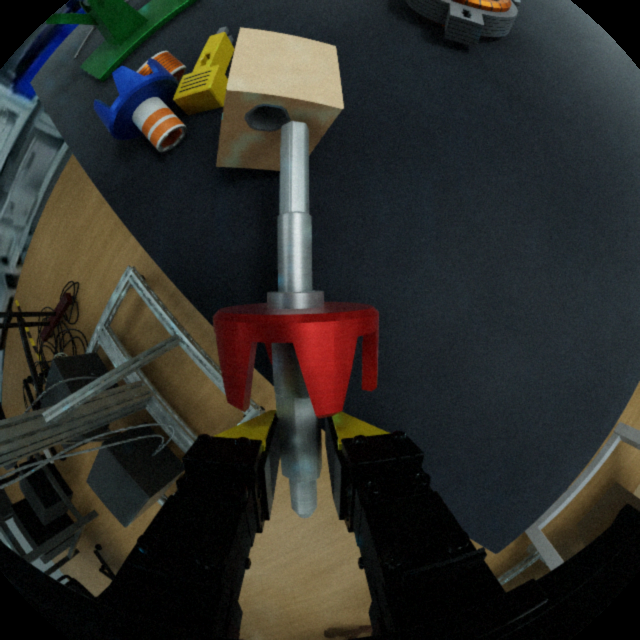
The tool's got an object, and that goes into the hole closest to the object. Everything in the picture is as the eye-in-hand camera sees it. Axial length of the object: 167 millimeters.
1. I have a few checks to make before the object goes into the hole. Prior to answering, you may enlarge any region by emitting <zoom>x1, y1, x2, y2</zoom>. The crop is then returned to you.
<zoom>200, 80, 340, 220</zoom>
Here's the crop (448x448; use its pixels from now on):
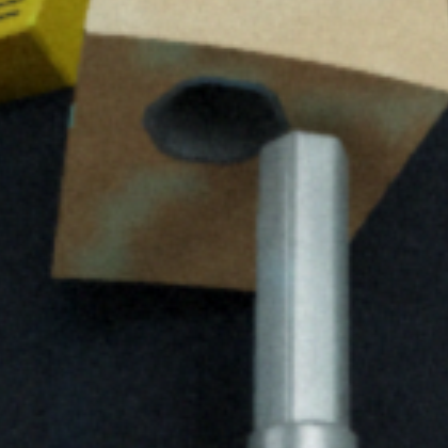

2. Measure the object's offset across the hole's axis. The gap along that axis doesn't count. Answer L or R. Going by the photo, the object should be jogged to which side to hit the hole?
L

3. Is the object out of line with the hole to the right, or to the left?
right

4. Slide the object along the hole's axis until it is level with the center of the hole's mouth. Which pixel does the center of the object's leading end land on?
[303, 120]

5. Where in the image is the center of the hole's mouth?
[215, 123]

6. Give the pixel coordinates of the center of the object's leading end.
[304, 149]

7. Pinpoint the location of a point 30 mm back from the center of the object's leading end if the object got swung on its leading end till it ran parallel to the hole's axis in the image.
[306, 359]

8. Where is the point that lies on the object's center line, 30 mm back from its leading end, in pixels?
[302, 370]

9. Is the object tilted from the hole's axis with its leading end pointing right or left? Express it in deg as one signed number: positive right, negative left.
+1

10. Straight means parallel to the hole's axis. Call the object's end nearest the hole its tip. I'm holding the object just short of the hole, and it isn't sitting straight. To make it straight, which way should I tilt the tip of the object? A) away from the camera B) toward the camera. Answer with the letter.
A

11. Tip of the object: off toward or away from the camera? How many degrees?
Toward, 7°
